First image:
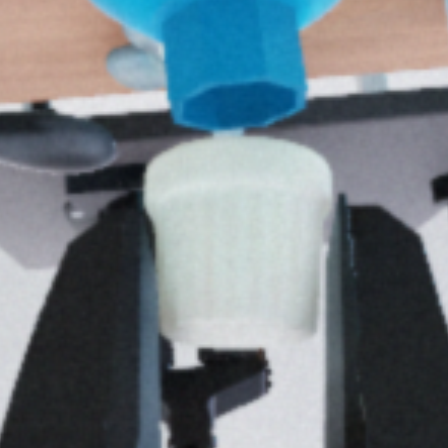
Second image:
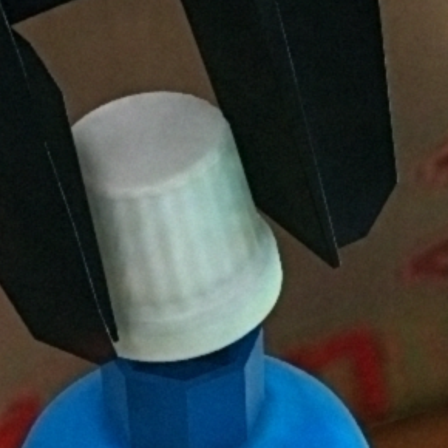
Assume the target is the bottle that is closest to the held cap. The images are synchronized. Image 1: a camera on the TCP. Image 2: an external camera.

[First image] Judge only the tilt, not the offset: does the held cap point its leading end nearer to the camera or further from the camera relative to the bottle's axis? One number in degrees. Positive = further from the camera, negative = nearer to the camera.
6
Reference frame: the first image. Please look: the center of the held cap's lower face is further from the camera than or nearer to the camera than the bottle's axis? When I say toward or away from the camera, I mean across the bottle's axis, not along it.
further
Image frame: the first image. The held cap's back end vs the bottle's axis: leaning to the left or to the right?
left
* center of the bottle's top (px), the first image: [238, 106]
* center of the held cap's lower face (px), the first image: [238, 171]
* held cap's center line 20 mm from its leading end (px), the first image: [238, 310]
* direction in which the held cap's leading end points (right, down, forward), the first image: [0.01, -0.89, 0.46]
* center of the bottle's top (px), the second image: [180, 332]
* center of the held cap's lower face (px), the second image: [178, 295]
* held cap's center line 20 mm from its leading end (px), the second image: [147, 164]
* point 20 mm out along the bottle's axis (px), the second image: [172, 209]
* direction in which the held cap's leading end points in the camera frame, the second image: [0.20, 0.81, 0.55]
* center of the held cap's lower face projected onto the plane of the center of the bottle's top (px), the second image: [181, 348]
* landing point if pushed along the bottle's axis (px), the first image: [231, 113]
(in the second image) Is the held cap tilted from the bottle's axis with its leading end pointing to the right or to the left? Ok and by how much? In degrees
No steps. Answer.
right, 8°
